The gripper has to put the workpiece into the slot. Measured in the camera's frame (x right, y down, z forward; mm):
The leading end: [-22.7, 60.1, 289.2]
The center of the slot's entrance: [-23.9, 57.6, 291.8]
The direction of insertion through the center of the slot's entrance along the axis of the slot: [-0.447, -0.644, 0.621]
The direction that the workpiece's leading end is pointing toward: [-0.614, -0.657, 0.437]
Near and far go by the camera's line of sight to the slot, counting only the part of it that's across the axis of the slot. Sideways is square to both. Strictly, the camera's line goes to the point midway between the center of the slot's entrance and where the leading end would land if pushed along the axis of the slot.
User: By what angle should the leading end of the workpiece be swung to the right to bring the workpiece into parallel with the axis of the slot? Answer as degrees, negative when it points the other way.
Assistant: +10

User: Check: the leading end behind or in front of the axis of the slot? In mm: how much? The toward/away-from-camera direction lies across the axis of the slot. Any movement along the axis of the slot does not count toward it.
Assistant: In front, 0.2 mm

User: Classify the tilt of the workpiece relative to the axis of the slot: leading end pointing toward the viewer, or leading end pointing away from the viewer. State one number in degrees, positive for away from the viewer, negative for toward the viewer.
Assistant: -10

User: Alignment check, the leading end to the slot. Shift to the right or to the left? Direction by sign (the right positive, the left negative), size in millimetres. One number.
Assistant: +0.5
